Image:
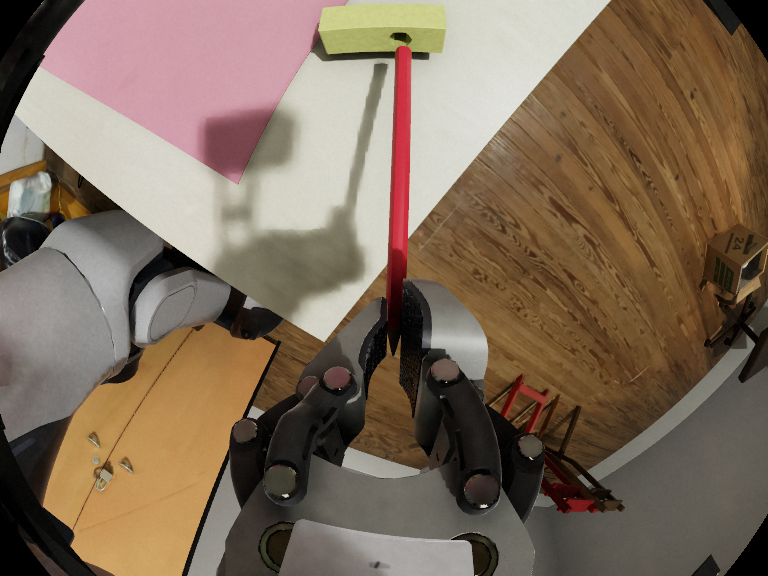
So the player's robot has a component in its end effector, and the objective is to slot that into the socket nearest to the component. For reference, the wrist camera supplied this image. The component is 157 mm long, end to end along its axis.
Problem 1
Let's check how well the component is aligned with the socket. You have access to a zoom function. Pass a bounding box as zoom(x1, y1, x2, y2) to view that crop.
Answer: zoom(360, 0, 460, 100)
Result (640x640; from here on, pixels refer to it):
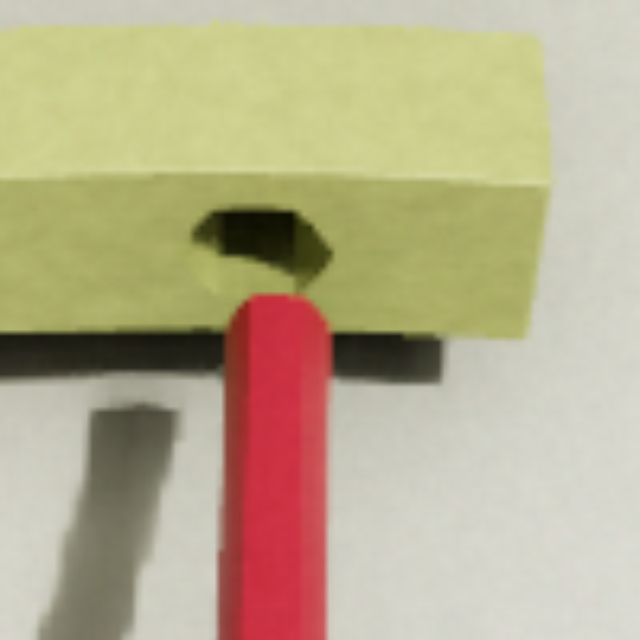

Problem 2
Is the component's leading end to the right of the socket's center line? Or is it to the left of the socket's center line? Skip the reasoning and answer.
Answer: Right

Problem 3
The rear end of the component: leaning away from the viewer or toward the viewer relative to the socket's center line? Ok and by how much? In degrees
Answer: Toward, 2°
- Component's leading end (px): x=278, y=323
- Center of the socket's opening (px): x=255, y=253
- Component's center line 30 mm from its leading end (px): x=272, y=592
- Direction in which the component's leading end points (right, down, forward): [0.04, -1.00, -0.03]
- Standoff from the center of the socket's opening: 10.2 mm
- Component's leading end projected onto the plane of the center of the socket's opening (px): x=279, y=242
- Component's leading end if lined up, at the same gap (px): x=253, y=334
